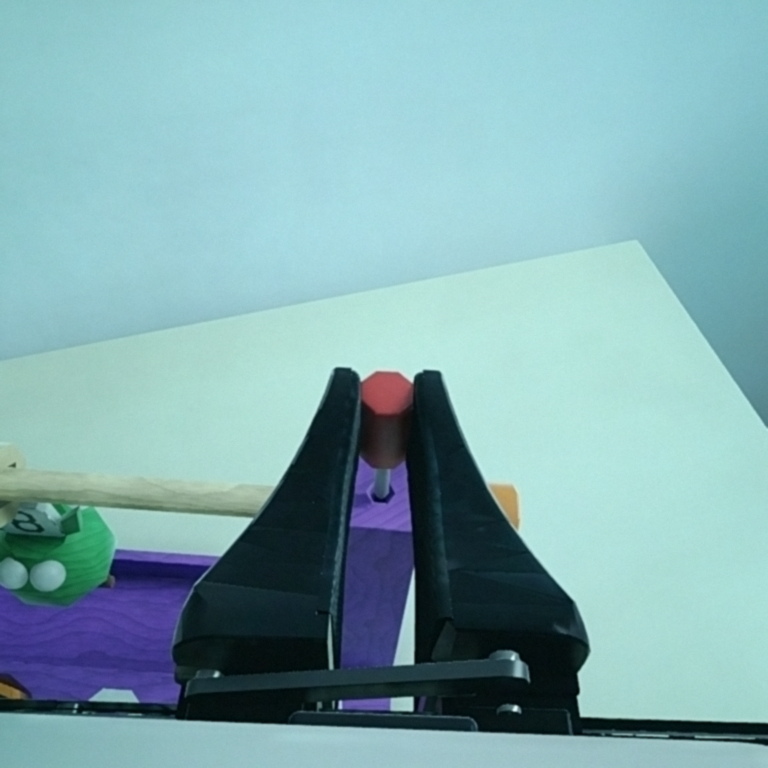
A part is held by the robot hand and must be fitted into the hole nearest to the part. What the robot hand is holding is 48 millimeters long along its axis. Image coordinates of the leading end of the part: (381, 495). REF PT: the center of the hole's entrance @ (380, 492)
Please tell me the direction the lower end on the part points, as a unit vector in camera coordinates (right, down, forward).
[-0.03, 0.62, 0.79]

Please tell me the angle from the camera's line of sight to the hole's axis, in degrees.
25.9°

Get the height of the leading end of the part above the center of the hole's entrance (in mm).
1.7 mm

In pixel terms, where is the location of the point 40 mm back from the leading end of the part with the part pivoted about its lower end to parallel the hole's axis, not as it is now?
(387, 420)

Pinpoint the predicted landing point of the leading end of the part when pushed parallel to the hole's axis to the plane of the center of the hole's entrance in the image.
(380, 498)

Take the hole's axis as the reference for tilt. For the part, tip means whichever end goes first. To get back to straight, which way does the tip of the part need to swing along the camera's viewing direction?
Away from the camera

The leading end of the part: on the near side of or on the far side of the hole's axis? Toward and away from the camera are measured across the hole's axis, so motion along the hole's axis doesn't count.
near side

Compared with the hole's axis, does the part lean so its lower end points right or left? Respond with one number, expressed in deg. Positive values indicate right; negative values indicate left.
0.6

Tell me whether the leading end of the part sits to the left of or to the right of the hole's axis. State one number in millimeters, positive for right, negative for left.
0.3

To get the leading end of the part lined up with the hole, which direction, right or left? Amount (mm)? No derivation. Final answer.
left, 0.3 mm
